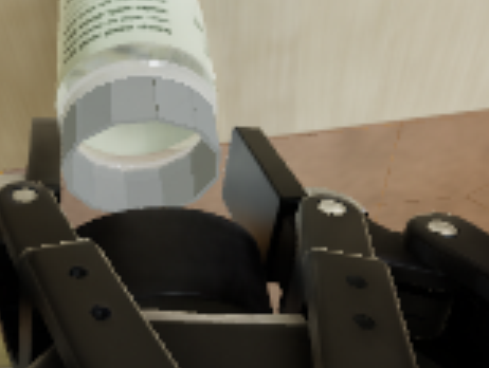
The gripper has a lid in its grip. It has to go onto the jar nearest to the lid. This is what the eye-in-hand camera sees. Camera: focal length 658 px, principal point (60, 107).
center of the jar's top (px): (141, 171)
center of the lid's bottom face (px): (151, 266)
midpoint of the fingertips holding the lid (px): (140, 153)
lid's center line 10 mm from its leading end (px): (155, 307)
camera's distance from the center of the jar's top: 17.8 cm
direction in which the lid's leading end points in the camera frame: [0.00, -0.73, 0.68]
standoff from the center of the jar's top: 31 mm
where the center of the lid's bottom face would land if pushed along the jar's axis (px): (141, 159)
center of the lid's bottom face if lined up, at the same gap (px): (151, 278)
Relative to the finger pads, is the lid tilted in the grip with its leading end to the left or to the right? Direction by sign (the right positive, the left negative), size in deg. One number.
0
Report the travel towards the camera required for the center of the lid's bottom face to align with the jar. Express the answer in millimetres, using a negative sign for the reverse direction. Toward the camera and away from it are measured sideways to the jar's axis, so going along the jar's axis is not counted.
-5
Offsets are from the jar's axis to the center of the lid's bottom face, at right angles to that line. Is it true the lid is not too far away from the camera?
Yes
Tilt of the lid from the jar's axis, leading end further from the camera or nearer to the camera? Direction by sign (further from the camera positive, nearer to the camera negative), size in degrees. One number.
0
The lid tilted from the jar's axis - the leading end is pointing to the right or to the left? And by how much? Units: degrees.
0 degrees
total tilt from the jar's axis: 0 degrees
